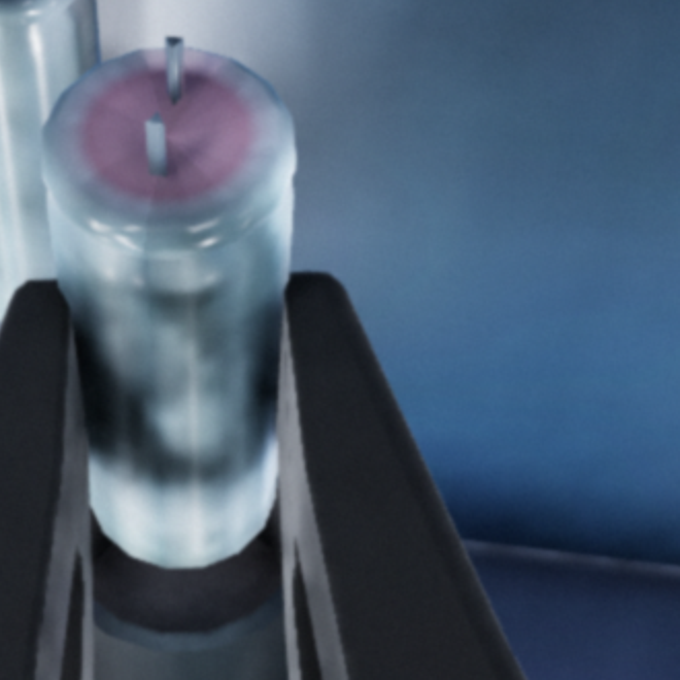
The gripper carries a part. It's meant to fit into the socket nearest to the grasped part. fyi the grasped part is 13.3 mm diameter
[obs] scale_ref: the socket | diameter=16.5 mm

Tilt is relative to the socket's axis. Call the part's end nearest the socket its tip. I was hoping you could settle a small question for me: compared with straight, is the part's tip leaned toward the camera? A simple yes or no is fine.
No

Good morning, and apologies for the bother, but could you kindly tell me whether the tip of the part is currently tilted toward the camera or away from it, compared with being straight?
Away

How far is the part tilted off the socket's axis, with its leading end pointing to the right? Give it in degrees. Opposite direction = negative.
-1

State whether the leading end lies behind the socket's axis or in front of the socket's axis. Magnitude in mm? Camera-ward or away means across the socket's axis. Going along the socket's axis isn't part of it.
behind, 2.1 mm

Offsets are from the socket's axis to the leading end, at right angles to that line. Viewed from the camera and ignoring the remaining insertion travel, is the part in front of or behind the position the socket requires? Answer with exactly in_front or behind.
behind

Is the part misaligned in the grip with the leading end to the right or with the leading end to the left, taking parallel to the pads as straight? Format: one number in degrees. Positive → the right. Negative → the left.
0

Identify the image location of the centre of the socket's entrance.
[181, 533]

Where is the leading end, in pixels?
[182, 488]

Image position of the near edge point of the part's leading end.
[188, 574]

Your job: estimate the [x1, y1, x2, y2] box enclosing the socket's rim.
[68, 440, 297, 633]

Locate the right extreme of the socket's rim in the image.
[297, 525]

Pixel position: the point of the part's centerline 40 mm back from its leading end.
[166, 138]

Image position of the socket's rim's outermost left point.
[66, 541]

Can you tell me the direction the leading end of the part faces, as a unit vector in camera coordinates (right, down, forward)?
[0.06, 0.54, 0.84]

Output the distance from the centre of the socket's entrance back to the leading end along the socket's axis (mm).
2.6 mm

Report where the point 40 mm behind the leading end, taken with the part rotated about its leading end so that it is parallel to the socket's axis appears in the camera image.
[151, 69]

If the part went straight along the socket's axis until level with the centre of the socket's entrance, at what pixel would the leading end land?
[183, 508]
